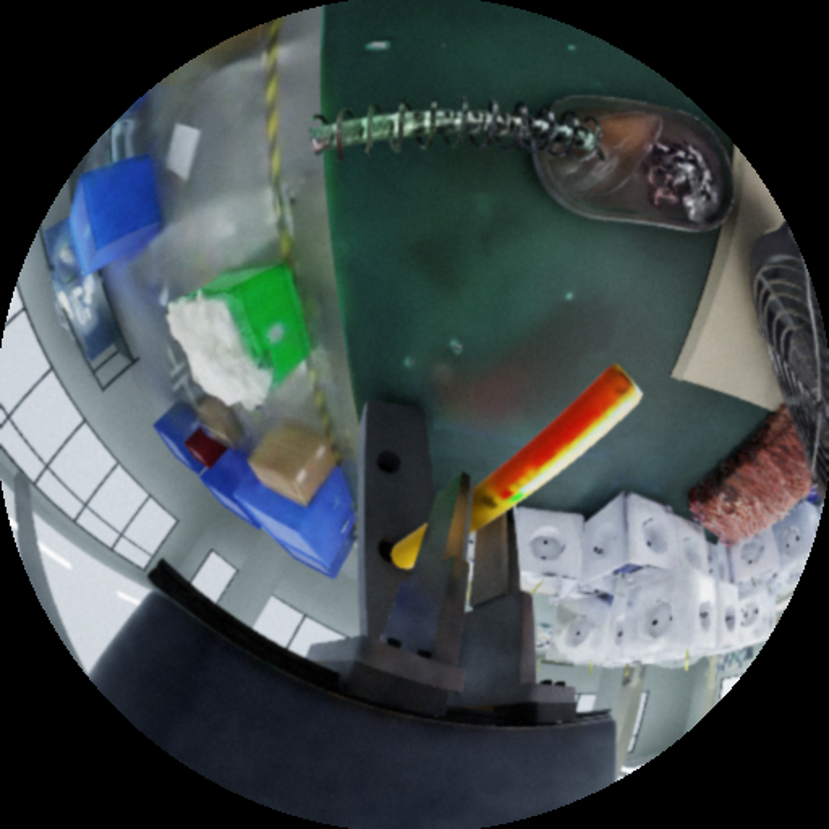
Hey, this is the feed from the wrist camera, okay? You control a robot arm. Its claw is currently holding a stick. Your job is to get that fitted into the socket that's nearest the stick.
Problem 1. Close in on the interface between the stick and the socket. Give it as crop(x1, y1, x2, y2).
crop(330, 460, 500, 630)
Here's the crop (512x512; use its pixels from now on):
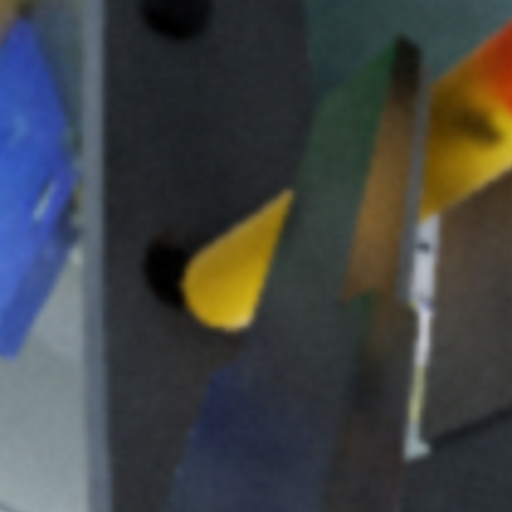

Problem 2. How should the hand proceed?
Tilt the stick's rear end 16° left and 11° down in the image, pivoting on its leading end. Move the stick 4.7 mm left and 6.2 mm up in the image. Then push it straight in.
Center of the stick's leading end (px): (216, 292)
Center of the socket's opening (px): (186, 266)
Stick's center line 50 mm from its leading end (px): (382, 187)
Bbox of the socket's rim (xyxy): [143, 225, 228, 308]
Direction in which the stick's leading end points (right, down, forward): [-0.56, 0.65, 0.51]

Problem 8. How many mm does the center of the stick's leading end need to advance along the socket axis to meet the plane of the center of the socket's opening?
Can't tell exactly from this far: roughly 0 to 12 mm. A closer look would help.
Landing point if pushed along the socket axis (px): (207, 297)
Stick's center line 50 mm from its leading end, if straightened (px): (311, 234)
